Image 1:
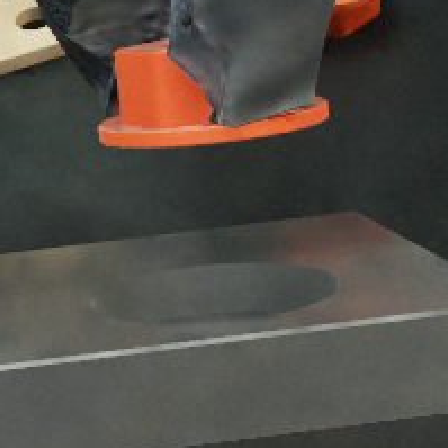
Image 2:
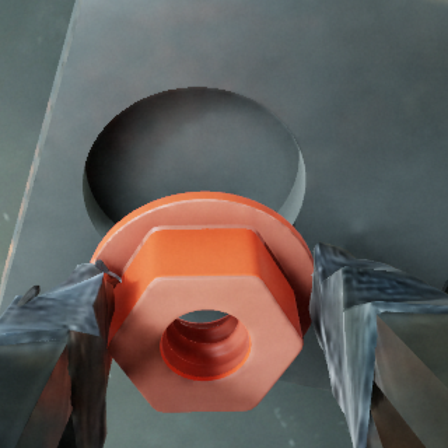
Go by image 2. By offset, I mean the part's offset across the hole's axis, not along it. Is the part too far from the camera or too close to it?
Too far from the camera, by 2.4 mm.
